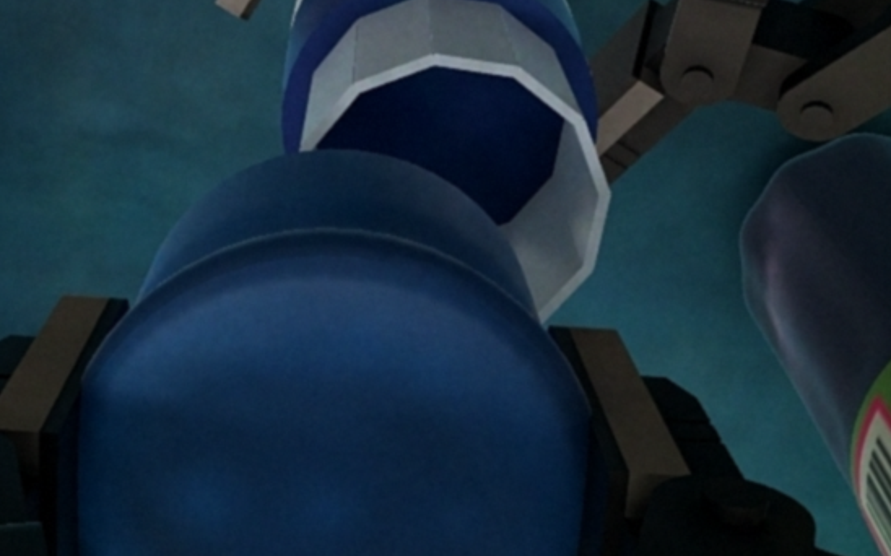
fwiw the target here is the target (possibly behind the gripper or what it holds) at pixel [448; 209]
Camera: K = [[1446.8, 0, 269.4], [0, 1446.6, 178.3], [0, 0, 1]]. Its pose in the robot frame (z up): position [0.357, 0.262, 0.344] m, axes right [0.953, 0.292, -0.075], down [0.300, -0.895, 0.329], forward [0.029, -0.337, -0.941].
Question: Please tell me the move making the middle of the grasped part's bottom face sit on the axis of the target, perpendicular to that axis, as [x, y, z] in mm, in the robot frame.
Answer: [9.9, 12.6, 0.0]
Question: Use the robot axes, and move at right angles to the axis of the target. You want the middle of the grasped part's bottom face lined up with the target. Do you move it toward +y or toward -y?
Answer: +y
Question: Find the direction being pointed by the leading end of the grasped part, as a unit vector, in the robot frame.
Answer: [0.00, -0.03, -1.00]
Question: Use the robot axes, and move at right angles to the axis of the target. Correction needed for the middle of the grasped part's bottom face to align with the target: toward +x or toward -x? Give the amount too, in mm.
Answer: +x, 10 mm
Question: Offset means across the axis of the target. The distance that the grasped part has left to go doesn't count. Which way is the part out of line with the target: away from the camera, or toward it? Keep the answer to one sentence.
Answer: It is out of line away from the camera.
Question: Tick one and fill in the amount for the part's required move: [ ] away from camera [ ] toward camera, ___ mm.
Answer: Toward camera, 9 mm
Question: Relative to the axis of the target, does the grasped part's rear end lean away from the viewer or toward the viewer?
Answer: Toward
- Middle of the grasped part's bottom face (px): (335, 338)
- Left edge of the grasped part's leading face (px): (138, 340)
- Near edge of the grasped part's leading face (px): (330, 148)
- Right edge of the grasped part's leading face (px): (535, 336)
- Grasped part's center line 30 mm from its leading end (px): (329, 467)
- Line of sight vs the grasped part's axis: 24°
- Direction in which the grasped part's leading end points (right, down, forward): [0.06, -0.30, 0.95]
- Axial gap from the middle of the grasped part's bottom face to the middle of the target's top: 19 mm
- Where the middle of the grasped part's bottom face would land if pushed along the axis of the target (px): (340, 274)
